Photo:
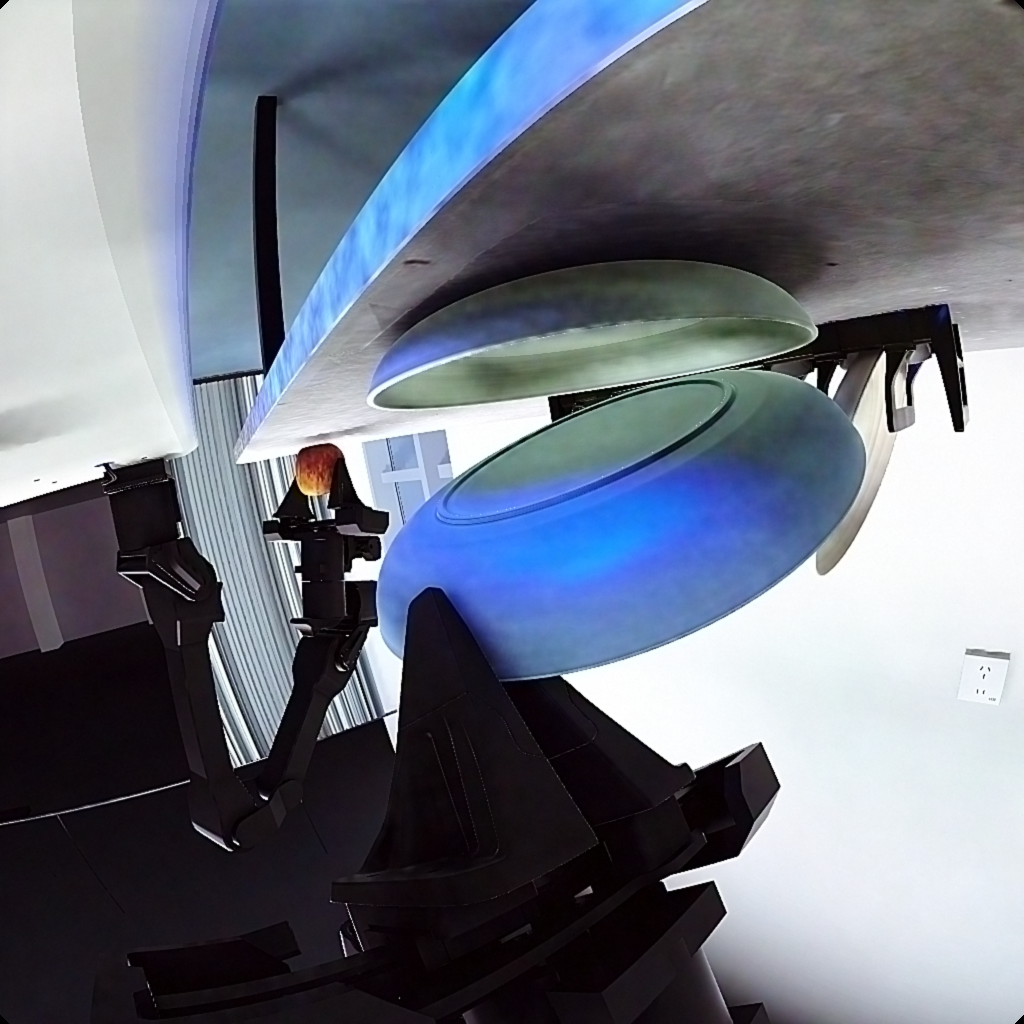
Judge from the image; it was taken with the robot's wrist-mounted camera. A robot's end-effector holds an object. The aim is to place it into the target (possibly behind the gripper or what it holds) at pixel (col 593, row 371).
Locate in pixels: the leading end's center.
(579, 437)

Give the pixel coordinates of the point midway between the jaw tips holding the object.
(443, 594)

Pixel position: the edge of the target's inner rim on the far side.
(593, 389)

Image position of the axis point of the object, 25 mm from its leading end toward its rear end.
(604, 495)

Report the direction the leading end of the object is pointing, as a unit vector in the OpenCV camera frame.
[-0.42, -0.86, -0.28]

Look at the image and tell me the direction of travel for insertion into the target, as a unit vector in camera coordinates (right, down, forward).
[-0.16, -0.98, -0.14]

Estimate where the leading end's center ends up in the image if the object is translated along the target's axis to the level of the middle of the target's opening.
(568, 365)

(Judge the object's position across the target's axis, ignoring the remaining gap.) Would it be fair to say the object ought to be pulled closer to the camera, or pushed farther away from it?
pushed

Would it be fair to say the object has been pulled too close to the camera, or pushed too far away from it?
pulled

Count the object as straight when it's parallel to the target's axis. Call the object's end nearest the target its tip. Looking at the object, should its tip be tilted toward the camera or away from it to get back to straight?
away

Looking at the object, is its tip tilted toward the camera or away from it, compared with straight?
toward

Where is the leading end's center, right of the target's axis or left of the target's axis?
left

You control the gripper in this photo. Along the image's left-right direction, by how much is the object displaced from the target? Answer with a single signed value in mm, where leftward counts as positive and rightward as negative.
+10 mm
